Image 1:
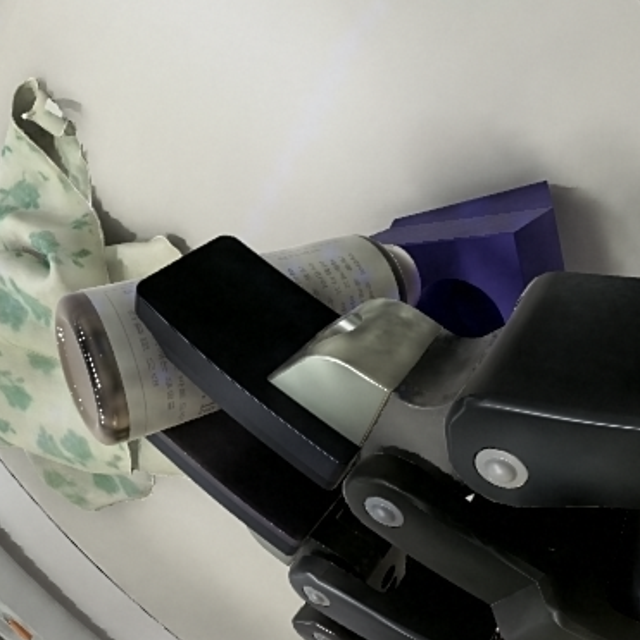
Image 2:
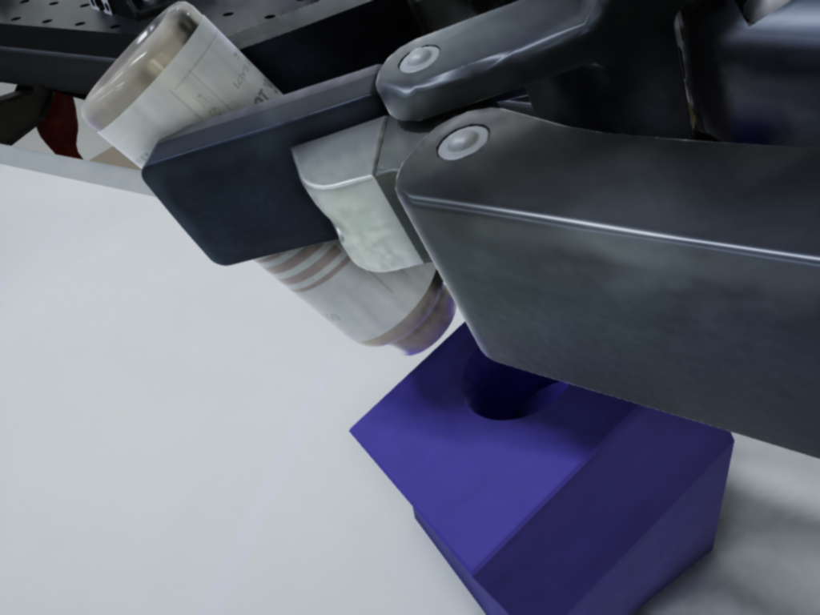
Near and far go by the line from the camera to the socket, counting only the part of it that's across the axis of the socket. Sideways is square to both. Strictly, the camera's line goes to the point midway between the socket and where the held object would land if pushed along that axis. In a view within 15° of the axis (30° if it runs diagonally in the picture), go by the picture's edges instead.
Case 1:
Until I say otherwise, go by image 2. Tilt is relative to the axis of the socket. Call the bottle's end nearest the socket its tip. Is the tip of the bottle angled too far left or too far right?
Too far right
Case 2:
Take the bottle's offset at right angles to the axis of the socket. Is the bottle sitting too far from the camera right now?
Yes
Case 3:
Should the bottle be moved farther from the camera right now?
No
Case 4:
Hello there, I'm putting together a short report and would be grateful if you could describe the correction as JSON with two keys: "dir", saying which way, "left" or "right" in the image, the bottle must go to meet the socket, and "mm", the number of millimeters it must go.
{"dir": "right", "mm": 10.0}
